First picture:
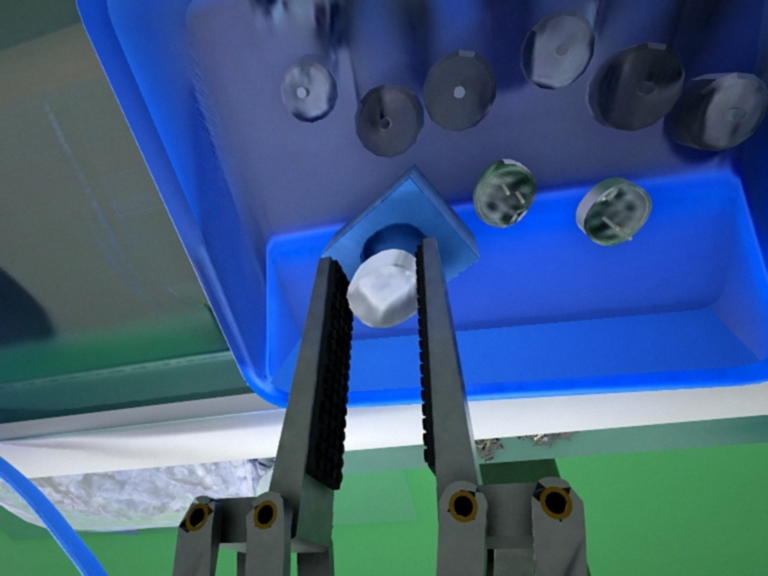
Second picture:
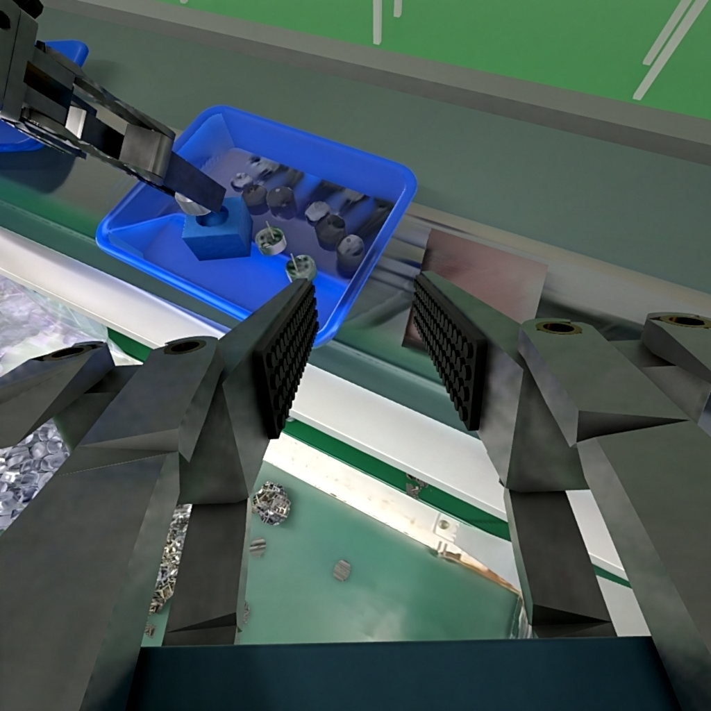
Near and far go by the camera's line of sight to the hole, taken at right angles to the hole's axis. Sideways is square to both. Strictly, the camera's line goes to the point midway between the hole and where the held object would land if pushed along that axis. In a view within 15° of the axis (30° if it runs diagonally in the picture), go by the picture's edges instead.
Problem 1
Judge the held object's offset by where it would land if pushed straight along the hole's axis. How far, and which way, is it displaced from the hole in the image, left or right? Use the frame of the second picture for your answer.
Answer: 4.6 mm left

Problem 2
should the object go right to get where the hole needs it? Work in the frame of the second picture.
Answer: yes
